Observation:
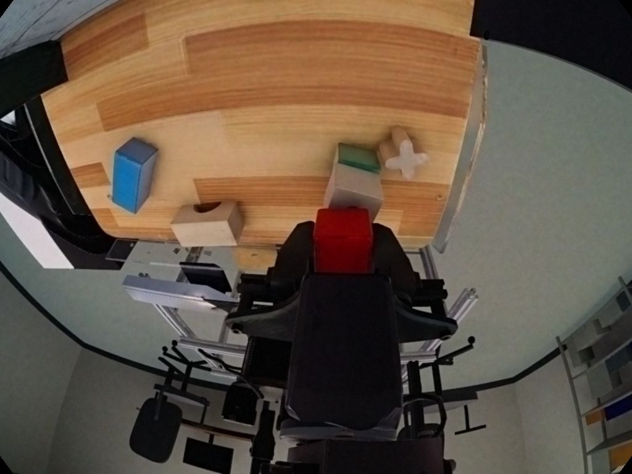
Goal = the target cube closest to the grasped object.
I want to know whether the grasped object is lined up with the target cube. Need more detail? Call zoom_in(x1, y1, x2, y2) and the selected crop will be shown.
zoom_in(270, 130, 410, 270)
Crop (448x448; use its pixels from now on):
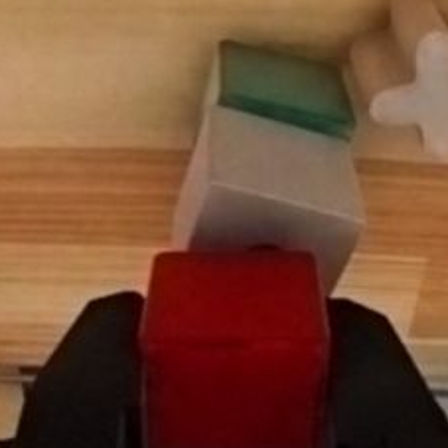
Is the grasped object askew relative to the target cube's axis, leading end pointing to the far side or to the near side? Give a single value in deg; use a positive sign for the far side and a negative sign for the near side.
9
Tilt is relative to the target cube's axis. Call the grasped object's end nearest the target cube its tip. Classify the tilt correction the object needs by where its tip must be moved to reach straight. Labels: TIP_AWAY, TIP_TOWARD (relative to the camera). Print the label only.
TIP_TOWARD
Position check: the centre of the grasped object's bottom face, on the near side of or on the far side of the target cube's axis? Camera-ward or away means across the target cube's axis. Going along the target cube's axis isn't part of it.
far side
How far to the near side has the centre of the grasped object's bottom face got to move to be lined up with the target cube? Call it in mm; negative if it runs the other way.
8.2
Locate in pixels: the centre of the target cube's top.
(264, 264)
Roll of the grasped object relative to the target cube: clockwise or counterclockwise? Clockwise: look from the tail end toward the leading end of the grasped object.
counterclockwise
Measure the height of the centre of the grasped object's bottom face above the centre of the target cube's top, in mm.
5.4
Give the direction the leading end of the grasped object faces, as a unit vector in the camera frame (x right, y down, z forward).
[0.08, -0.57, 0.81]
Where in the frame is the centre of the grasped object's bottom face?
(234, 318)
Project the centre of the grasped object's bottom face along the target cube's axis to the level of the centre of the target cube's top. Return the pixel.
(233, 299)
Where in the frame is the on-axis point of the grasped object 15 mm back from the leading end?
(234, 366)
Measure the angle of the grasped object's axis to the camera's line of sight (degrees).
33
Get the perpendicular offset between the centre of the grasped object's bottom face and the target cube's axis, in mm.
10.3
